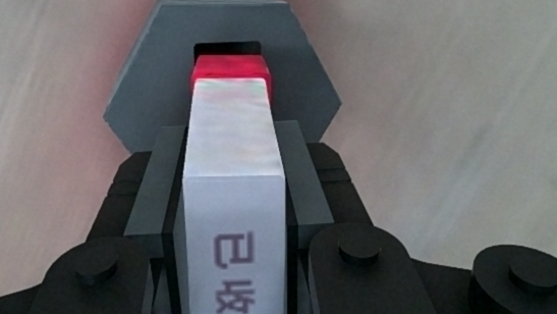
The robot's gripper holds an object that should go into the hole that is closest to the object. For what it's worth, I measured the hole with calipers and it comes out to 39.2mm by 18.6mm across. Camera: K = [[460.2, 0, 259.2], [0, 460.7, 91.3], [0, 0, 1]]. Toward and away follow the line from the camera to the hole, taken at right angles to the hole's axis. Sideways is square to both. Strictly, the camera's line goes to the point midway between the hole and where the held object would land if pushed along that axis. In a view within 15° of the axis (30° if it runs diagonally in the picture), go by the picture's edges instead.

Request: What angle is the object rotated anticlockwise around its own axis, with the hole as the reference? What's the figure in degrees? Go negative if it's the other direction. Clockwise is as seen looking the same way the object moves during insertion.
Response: -1
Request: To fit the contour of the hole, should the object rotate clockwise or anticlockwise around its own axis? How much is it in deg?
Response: 1 deg anticlockwise
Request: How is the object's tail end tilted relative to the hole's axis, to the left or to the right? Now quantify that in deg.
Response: 7 deg left
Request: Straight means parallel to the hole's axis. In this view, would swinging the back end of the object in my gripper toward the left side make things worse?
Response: Yes
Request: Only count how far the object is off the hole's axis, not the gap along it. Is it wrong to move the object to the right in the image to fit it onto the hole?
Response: No
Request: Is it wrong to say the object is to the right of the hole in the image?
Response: Yes
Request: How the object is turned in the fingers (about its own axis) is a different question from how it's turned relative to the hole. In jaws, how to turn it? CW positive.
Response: -2°
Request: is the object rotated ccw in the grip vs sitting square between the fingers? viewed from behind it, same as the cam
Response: no
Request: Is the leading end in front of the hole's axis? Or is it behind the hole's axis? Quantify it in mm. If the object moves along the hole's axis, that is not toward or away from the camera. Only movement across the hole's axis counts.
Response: 2 mm behind
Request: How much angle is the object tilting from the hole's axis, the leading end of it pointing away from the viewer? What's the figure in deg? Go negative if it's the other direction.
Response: 3
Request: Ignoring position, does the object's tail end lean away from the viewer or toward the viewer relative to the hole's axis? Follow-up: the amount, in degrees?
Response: 3 deg toward
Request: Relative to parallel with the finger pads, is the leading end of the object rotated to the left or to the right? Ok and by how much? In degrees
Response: 0 deg
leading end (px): (231, 123)
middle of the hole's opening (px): (228, 110)
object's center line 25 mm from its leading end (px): (232, 161)
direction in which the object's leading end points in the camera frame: [-0.07, -0.27, 0.96]
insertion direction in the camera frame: [-0.20, -0.27, 0.94]
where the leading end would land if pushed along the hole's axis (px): (228, 117)
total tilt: 8 deg
